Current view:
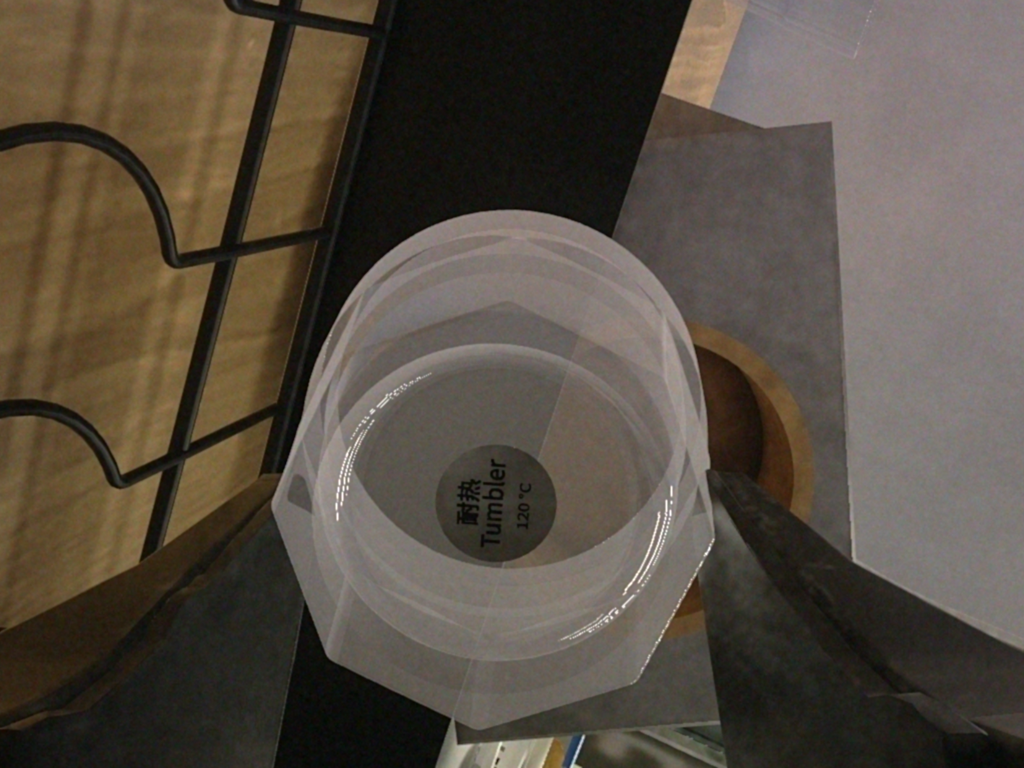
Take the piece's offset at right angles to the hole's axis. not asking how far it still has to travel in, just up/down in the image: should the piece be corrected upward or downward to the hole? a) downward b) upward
a
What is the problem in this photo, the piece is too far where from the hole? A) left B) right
A
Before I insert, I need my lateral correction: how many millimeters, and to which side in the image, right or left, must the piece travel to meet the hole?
28.5 mm, right
